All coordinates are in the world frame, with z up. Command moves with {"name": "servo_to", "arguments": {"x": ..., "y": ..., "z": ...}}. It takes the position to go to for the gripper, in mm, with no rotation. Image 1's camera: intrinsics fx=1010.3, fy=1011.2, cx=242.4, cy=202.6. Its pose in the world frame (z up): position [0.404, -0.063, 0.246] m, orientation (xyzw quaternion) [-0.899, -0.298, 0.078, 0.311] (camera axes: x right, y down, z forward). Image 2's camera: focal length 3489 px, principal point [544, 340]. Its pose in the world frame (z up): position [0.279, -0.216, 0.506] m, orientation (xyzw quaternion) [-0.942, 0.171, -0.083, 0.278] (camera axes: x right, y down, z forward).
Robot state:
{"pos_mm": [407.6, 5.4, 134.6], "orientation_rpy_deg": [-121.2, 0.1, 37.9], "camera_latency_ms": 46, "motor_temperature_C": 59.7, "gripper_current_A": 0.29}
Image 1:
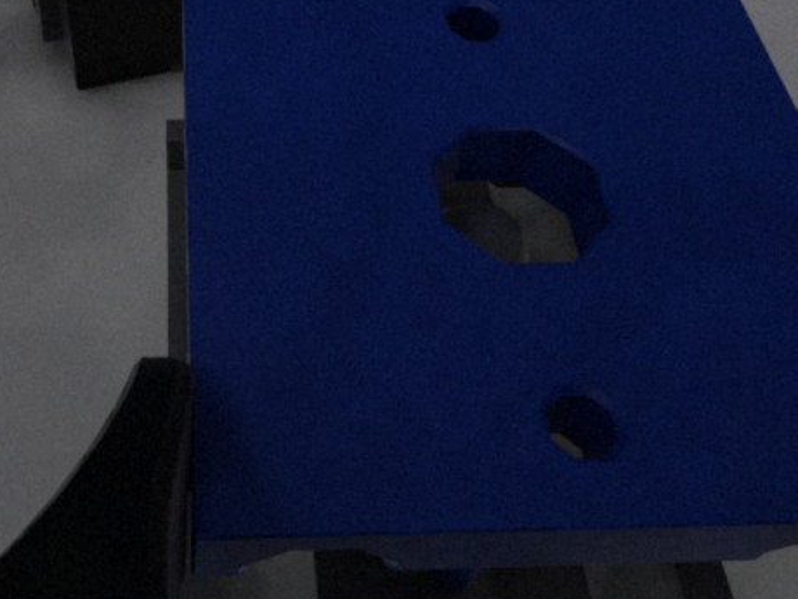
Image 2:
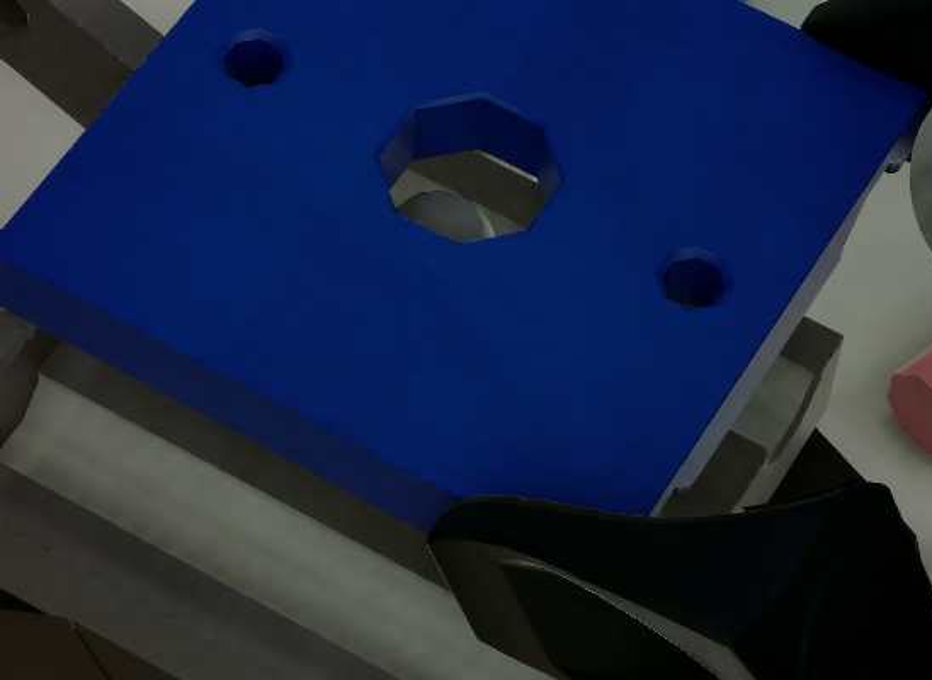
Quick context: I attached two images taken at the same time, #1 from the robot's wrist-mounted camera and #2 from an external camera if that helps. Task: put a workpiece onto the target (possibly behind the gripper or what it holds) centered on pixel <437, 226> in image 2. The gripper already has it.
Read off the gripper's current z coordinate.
134.6 mm
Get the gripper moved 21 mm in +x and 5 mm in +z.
{"name": "servo_to", "arguments": {"x": 428.6, "y": 5.4, "z": 139.6}}
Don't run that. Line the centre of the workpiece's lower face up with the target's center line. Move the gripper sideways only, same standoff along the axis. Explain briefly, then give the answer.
Now at [407.6, 5.4, 134.6]
Move by [-3.2, 2.1, 0.0]
x: 407.6 - 3.2 = 404.4
y: 5.4 + 2.1 = 7.5
z: 134.6 + 0.0 = 134.6
Answer: {"name": "servo_to", "arguments": {"x": 404.4, "y": 7.5, "z": 134.6}}
